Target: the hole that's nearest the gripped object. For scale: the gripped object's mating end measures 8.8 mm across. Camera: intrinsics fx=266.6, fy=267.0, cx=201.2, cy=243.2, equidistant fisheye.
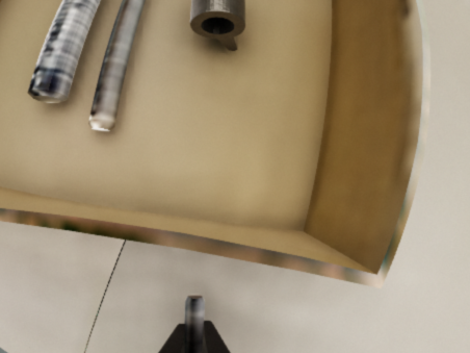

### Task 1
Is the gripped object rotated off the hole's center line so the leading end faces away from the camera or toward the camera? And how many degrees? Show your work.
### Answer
Leading end at x=195, y=296
20 mm back along its center line: x=193, y=338
If it were straight, that would be at x=193, y=336
The difference has a component of 1.5 px toward the camera
At about 1.2 px/mm, that's 1.5 / 1.2 = 1.2 mm
Its rear end leans asin(1.2 / 20) = 3° that way, so its leading end points away from the camera
So: away, 3°
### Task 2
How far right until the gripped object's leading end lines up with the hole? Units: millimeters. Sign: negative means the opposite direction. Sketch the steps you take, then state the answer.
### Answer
Leading end at x=195, y=296, hole at x=217, y=26
Gap along the axis ≈ 114.6 mm
Pushed straight in, it lands at x=205, y=25
Its miss has a component of 11.8 px left
Scale that way ≈ 2.41 px/mm
Offset = 11.8 / 2.41 = 4.9 mm
So: +4.9
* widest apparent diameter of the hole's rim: 34 px
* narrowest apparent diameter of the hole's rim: 17 px
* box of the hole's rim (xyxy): [201, 17, 234, 34]
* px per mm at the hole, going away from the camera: 1.2
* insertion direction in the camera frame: [0.04, -0.98, -0.21]
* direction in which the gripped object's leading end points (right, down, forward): [0.04, -0.99, -0.15]
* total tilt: 4°
